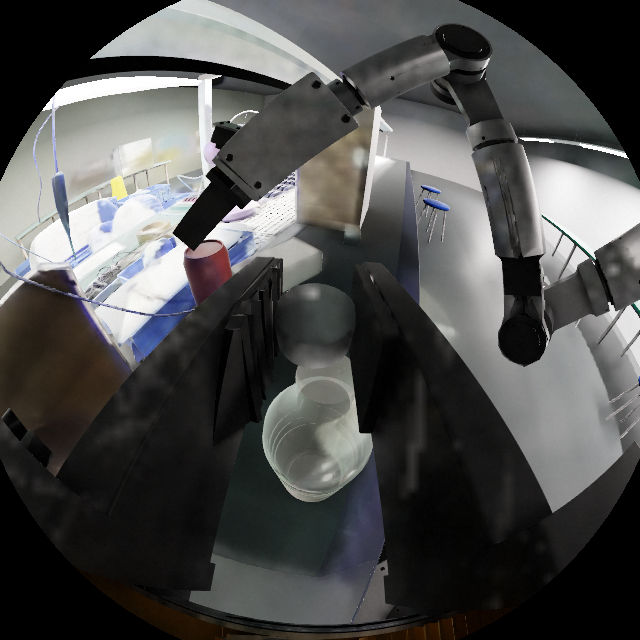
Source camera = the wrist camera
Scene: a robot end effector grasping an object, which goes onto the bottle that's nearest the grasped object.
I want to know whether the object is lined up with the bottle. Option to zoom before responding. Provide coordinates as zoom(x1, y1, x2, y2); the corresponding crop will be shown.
zoom(200, 250, 390, 440)
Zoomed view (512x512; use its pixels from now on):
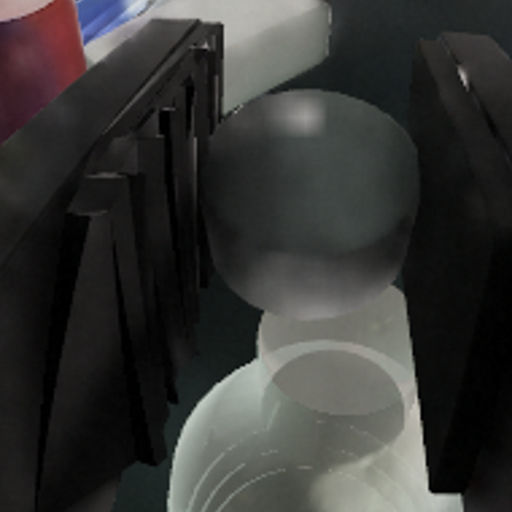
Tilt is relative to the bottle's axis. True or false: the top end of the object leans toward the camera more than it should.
True
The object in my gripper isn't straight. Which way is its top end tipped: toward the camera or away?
Toward the camera.
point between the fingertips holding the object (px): (313, 131)
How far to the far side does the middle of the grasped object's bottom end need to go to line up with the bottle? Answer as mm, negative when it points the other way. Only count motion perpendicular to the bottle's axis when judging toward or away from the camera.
-9.1
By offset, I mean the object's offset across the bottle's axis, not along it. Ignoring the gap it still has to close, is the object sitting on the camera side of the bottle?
No
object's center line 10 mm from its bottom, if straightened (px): (311, 176)
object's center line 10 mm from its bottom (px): (310, 184)
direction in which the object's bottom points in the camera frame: [-0.04, 0.63, 0.78]
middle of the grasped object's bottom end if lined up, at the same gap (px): (351, 298)
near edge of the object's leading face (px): (296, 323)
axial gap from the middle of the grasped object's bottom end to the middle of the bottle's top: 8.6 mm
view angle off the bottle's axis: 33°
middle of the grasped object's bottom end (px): (308, 234)
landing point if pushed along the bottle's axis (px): (305, 277)
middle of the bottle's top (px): (345, 337)
